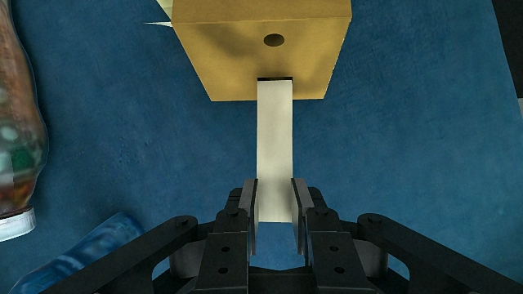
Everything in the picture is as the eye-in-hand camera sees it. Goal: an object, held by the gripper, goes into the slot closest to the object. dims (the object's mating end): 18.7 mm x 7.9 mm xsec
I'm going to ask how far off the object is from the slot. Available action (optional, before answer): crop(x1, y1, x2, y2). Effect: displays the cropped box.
crop(170, 40, 350, 220)
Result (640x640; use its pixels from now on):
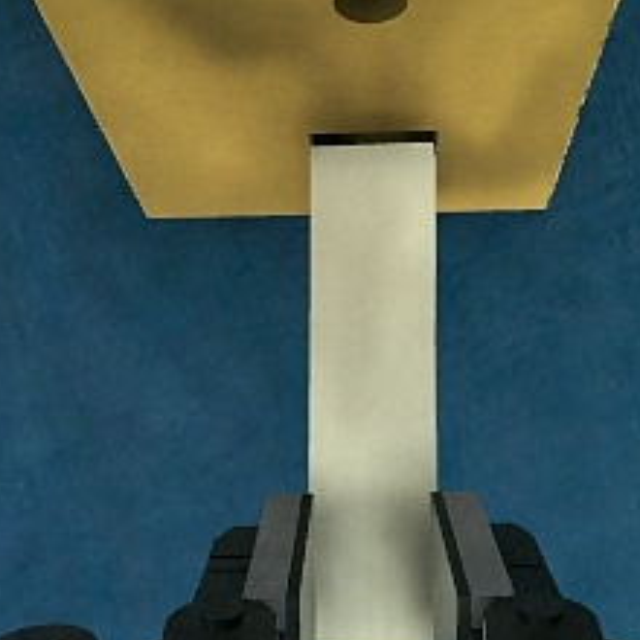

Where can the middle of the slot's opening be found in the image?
[373, 146]

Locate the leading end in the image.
[374, 151]

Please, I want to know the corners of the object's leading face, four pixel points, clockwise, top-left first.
[310, 146], [433, 142], [435, 157], [318, 161]

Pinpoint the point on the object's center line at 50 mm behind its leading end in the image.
[374, 474]

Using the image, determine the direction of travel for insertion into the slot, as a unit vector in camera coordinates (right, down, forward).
[0.00, -0.96, 0.27]

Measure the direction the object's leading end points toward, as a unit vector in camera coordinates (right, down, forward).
[0.00, -1.00, 0.08]

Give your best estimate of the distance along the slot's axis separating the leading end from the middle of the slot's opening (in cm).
0.30 cm

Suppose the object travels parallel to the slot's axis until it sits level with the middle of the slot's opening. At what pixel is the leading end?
[373, 134]

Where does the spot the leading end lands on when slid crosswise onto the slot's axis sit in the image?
[373, 163]

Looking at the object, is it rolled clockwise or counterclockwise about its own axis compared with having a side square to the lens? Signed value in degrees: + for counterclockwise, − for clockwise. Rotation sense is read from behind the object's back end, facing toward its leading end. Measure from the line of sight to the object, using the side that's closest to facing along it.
5

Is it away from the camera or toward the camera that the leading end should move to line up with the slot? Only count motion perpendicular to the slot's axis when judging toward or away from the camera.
Away

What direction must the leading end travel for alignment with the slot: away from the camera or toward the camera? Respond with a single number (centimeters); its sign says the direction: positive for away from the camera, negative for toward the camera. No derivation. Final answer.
0.40

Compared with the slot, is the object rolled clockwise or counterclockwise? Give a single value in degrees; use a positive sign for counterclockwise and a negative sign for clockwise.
5

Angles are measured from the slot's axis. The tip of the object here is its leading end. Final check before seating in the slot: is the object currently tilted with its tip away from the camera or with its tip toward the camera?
It is tilted with its tip 11° toward the camera.

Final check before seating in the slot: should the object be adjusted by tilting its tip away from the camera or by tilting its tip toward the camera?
It should be adjusted by tilting its tip 11° away from the camera.
